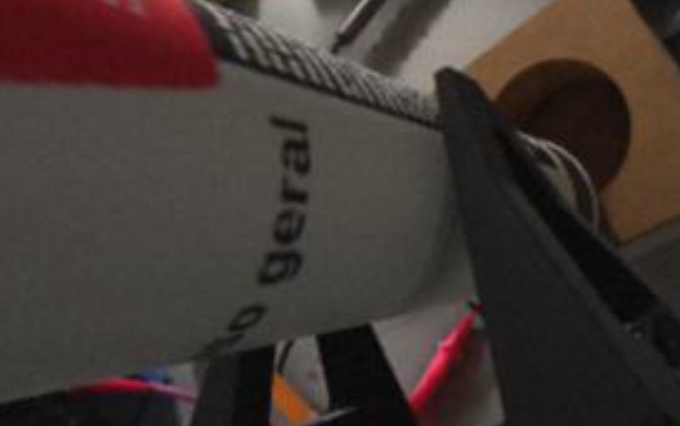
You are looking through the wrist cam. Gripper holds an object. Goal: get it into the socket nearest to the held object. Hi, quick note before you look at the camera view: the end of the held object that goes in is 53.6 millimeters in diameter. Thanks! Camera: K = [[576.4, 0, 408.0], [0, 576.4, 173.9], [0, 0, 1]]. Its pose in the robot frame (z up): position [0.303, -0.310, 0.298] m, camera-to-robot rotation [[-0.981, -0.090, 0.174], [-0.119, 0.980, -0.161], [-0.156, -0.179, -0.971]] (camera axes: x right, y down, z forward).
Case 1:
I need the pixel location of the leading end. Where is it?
[523, 213]

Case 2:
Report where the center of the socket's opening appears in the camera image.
[551, 134]

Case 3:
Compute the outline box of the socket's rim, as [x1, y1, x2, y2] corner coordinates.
[483, 58, 631, 211]

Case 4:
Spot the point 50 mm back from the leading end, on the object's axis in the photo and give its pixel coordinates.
[459, 207]

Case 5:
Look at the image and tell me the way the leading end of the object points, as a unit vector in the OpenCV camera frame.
[0.53, 0.09, 0.84]

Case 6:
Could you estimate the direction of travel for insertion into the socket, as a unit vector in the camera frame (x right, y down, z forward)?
[0.58, 0.11, 0.81]

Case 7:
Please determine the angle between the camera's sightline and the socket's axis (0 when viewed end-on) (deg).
24°

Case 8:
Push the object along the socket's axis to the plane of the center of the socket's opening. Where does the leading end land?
[526, 214]

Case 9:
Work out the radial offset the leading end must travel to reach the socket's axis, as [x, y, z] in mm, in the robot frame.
[-6.2, -29.0, 6.1]

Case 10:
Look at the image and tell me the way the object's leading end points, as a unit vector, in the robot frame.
[-0.38, -0.11, -0.92]

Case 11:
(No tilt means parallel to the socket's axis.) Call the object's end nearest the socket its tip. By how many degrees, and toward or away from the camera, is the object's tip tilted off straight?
4 degrees, away from the camera.

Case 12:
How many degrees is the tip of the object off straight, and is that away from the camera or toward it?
4°, away from the camera

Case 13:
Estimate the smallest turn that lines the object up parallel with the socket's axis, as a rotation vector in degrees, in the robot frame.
[1, 4, -1]

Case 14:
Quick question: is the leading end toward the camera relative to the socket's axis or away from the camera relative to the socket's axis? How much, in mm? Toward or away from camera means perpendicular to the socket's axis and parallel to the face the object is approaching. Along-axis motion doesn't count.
away, 1.0 mm

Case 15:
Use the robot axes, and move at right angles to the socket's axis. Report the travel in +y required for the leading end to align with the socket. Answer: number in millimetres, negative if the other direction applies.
-29.0

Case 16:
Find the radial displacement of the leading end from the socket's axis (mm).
30.3 mm
